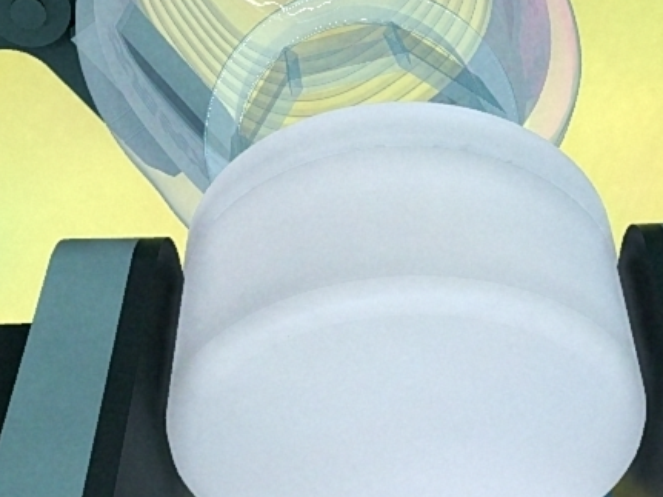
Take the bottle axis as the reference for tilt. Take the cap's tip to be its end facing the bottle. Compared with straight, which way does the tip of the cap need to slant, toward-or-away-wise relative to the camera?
Away from the camera

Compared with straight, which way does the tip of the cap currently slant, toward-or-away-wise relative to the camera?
Toward the camera

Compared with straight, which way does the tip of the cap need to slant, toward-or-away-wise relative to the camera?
Away from the camera

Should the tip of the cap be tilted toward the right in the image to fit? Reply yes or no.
no

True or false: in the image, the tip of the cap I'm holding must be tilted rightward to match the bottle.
False
